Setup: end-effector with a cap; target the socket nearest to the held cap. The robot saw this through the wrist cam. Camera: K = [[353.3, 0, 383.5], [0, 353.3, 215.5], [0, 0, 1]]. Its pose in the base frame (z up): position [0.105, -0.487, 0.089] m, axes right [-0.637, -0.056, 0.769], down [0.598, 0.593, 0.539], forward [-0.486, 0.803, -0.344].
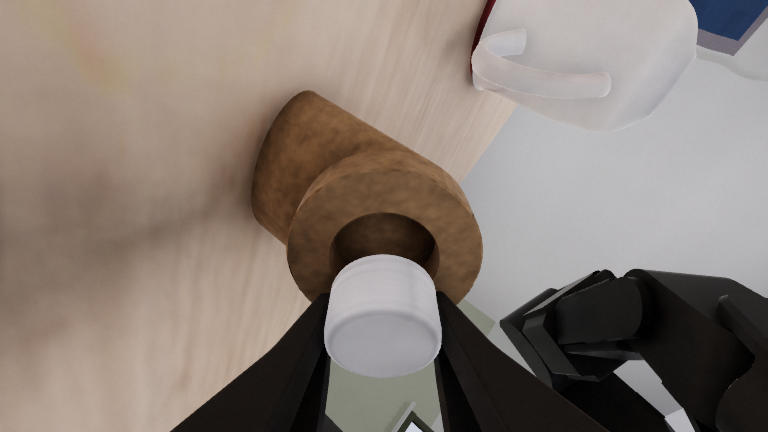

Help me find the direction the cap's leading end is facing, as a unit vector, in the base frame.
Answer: [-0.74, 0.32, -0.59]
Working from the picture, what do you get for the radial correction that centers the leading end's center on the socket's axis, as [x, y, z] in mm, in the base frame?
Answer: [-2.7, -8.1, -2.6]
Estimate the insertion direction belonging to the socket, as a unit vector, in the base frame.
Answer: [-0.73, 0.41, -0.55]
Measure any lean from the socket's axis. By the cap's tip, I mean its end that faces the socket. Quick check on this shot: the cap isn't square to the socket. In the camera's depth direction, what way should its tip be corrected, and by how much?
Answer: Away from the camera, 6.0°
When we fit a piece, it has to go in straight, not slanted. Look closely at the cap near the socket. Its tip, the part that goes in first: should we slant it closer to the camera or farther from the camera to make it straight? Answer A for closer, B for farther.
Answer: B
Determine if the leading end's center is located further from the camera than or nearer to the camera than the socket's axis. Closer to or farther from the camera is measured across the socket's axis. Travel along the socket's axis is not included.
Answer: further
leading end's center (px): (383, 288)
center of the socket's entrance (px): (384, 261)
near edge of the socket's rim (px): (385, 212)
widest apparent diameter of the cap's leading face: 98 px
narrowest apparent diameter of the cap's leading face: 69 px
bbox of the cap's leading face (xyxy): [334, 251, 432, 320]
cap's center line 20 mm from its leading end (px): (382, 343)
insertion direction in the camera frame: [0.02, -0.48, 0.88]
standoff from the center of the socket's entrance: 2.5 mm
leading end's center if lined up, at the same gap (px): (384, 265)
